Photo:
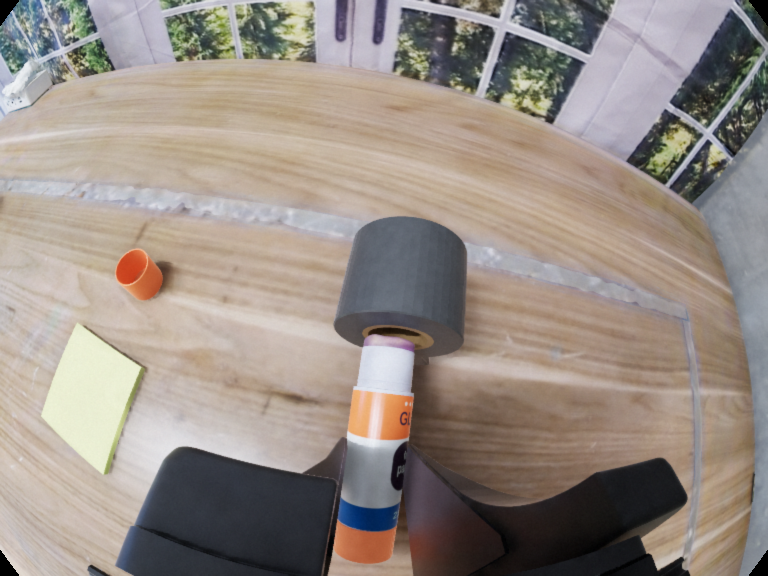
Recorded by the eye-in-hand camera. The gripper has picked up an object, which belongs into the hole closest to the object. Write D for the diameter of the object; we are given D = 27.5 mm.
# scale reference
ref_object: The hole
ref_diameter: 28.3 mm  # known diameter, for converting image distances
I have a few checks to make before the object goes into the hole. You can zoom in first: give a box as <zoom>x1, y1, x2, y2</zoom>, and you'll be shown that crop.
<zoom>240, 286, 530, 576</zoom>
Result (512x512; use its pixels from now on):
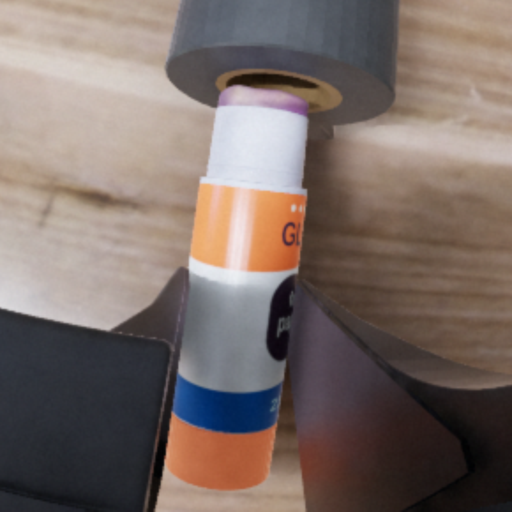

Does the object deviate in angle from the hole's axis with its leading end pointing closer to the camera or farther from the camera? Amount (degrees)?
8° closer

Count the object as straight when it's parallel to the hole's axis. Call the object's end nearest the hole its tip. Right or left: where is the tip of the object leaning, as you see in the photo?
left

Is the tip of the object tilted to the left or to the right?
The tip is tilted to the left.

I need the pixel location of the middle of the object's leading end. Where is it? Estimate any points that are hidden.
(264, 93)

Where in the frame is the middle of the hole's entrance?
(278, 93)

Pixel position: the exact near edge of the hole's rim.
(281, 74)

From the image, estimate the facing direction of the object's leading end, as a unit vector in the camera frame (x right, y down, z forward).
[0.12, -0.93, 0.34]

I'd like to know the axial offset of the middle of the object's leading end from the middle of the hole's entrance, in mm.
1

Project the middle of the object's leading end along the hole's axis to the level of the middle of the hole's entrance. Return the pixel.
(265, 90)

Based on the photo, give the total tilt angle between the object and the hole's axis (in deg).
8
